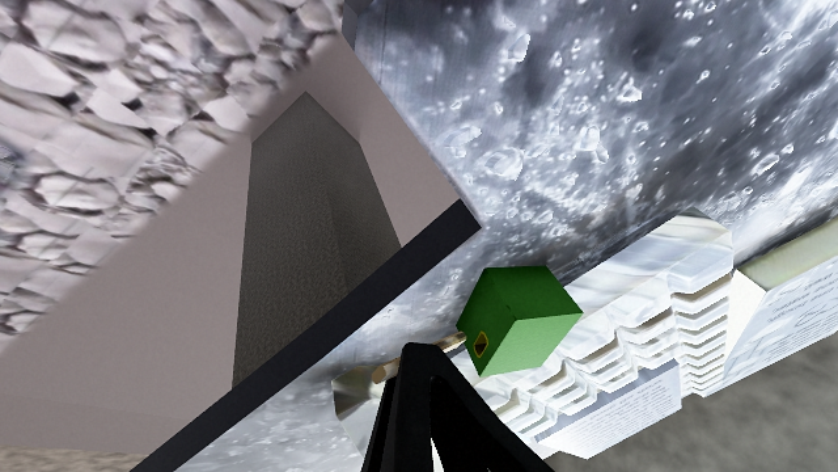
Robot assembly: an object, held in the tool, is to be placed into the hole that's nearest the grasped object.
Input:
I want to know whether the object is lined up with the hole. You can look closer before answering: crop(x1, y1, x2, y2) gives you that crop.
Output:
crop(360, 270, 500, 410)
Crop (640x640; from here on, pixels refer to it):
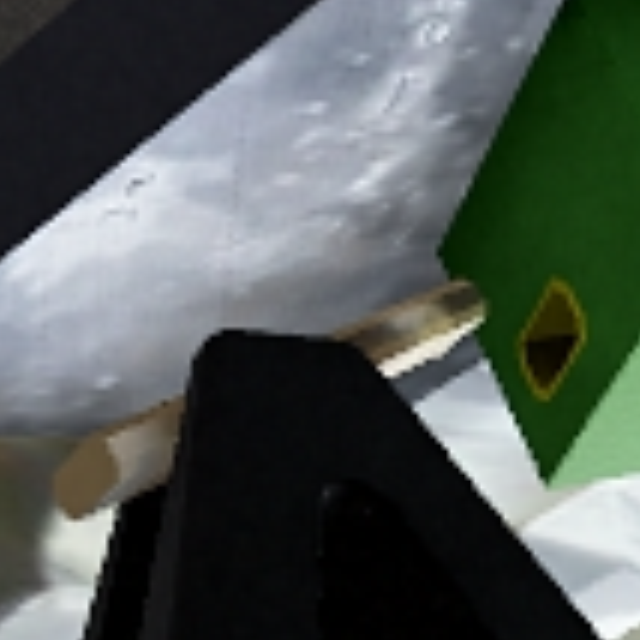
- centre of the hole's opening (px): (550, 340)
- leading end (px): (451, 316)
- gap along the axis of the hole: 13.6 mm
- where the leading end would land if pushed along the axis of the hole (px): (574, 300)
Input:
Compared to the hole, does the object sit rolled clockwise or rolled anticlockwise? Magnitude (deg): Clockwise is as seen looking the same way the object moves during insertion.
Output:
Hard to tell from this view: somewhere between 25.0 degrees clockwise and 2.0 degrees anticlockwise. I'd look again from closer, or from another side.
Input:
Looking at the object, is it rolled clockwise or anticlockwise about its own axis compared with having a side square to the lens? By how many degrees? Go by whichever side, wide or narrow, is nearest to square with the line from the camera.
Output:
Hard to tell from this view: probably between 5.0 degrees anticlockwise and 33.0 degrees anticlockwise. A closer look or another angle would help.
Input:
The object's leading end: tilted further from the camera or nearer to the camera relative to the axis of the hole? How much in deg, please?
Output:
further, 19.8 degrees
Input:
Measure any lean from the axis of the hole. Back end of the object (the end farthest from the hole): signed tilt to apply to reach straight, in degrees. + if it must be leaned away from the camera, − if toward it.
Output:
19.8°
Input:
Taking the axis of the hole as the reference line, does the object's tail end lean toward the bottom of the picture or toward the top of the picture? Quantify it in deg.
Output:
down, 11.1 degrees
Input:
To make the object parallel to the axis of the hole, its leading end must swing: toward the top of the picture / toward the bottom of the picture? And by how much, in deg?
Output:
down, 11.1 degrees
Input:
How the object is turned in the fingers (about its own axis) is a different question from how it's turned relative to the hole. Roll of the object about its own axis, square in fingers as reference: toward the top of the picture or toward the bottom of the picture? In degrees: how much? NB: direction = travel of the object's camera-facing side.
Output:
Hard to tell from this view: probably between 11.0 degrees up and 17.0 degrees down. A closer look or another angle would help.
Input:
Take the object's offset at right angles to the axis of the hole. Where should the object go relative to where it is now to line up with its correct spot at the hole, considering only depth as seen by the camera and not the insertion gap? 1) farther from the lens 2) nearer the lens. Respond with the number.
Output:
1
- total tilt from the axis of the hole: 22.6 degrees
